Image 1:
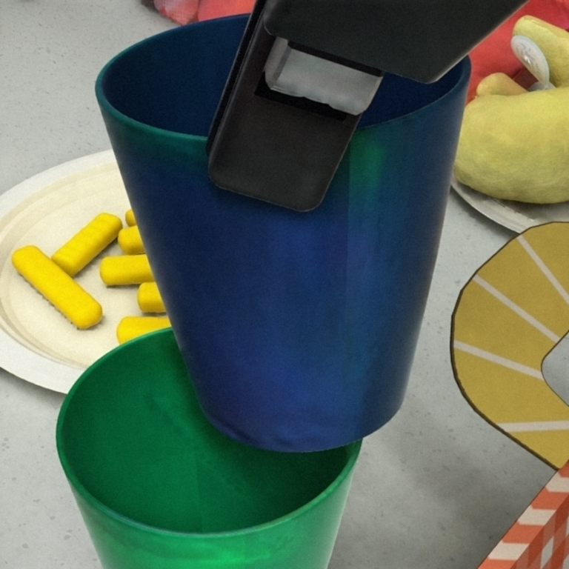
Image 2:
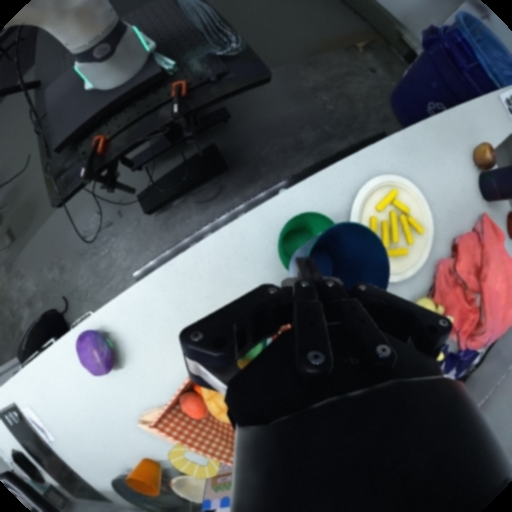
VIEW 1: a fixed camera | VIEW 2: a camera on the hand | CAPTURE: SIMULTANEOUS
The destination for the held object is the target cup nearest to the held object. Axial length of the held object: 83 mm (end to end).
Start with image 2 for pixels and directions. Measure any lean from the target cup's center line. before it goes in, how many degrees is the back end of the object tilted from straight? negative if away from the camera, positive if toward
-6°
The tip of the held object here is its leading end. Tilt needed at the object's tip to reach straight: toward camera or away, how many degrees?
Away, 6°
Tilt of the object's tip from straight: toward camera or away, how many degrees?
Toward, 6°
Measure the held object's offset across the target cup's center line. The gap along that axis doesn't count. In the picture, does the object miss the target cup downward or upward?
It misses downward in the picture.
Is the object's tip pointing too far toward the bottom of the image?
Yes
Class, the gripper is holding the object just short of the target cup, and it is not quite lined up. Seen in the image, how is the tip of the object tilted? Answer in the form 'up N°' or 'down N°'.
down 5°
